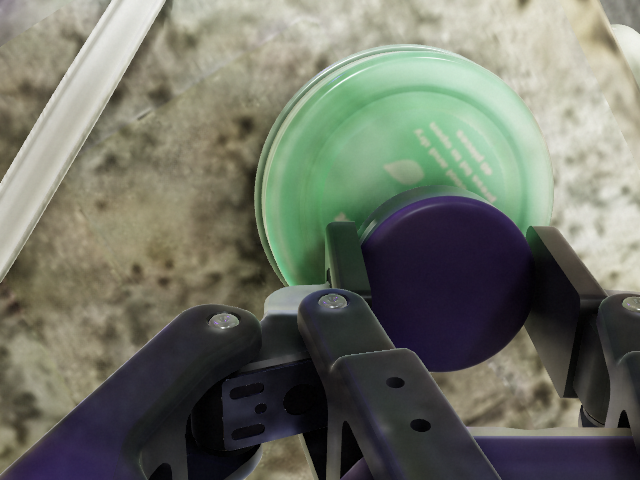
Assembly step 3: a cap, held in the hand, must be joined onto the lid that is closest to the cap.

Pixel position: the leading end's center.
(432, 269)

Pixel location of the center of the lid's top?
(415, 205)

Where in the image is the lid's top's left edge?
(266, 210)

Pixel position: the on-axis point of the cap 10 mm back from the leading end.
(441, 282)

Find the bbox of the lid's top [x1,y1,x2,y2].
[267, 52, 555, 345]

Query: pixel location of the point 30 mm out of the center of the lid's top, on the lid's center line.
(460, 235)

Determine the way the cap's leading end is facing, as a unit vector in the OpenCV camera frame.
[-0.06, -0.26, 0.96]

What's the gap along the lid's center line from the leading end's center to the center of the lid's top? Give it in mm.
3.3 mm

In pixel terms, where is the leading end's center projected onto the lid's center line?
(420, 208)

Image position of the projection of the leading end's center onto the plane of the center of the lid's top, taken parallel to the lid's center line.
(428, 265)

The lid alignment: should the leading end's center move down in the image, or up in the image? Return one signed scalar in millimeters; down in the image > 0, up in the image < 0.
-14.4

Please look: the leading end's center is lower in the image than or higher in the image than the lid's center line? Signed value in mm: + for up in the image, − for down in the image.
-14.4

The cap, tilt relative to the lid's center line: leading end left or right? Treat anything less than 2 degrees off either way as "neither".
right

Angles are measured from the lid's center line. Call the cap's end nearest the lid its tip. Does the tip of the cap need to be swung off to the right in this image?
No.

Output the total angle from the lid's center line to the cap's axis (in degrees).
6 degrees
